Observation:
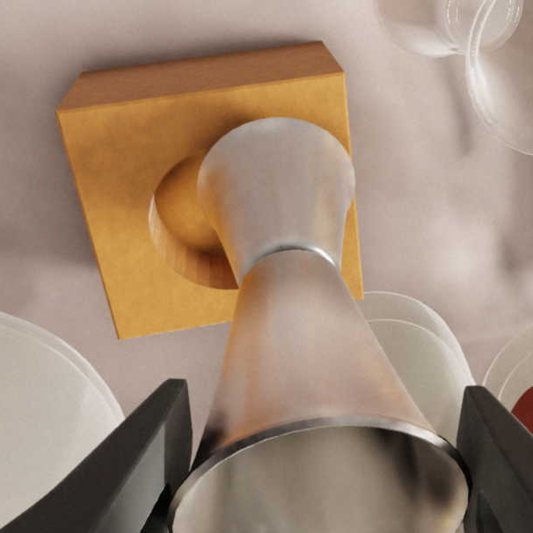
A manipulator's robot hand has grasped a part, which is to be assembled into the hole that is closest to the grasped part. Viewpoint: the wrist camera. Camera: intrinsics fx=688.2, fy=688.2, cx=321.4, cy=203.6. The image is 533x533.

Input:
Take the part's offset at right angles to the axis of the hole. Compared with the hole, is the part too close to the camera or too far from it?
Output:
Too close
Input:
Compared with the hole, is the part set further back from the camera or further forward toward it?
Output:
Further forward
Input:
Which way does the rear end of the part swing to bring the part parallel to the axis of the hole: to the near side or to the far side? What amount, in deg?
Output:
8.9° to the near side
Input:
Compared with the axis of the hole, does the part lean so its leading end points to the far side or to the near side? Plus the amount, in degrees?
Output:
8.9° to the near side
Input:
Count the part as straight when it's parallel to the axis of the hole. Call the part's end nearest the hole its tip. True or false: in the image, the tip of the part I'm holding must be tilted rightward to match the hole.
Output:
False
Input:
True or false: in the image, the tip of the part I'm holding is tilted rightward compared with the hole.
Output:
True
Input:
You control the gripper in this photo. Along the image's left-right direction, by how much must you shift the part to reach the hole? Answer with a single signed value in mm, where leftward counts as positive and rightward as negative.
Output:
+13 mm
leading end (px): (276, 187)
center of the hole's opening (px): (231, 220)
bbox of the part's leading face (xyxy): [197, 116, 354, 249]
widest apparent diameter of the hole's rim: 162 px
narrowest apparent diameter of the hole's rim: 144 px
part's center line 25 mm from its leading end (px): (285, 248)
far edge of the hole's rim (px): (241, 288)
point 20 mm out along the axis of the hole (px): (233, 256)
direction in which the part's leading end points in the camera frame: [-0.13, -0.55, 0.82]
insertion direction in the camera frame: [-0.15, -0.41, 0.90]
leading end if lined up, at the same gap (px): (232, 241)
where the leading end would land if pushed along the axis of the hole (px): (272, 169)
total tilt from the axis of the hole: 9.1°
